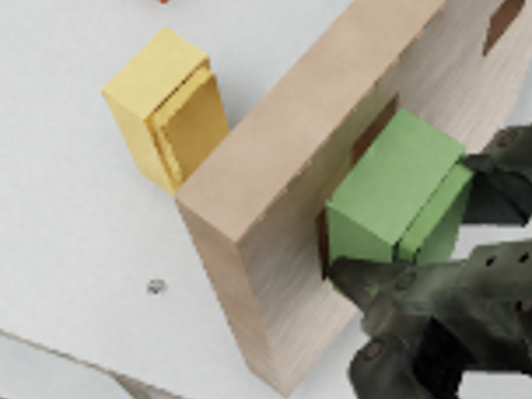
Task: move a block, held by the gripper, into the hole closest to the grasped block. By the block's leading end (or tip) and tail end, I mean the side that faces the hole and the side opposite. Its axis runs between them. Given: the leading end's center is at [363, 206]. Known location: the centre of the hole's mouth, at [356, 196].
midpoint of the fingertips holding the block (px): [392, 238]
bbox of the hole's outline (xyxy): [312, 91, 398, 283]
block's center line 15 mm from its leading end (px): [409, 235]
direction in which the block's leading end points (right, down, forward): [-0.83, -0.52, 0.21]
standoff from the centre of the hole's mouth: 1.7 mm
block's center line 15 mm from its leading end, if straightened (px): [408, 237]
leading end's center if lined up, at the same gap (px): [361, 200]
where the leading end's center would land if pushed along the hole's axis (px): [358, 202]
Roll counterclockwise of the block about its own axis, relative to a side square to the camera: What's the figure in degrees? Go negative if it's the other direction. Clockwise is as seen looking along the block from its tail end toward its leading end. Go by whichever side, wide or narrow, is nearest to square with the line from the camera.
-20
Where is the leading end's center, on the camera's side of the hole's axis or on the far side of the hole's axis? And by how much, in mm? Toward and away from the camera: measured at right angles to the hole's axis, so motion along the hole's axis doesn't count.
Hard to tell from this view: somewhere between 8.0 mm to the camera's side and 9.0 mm to the far side. I'd look again from closer, or from another side.
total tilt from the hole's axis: 2 deg
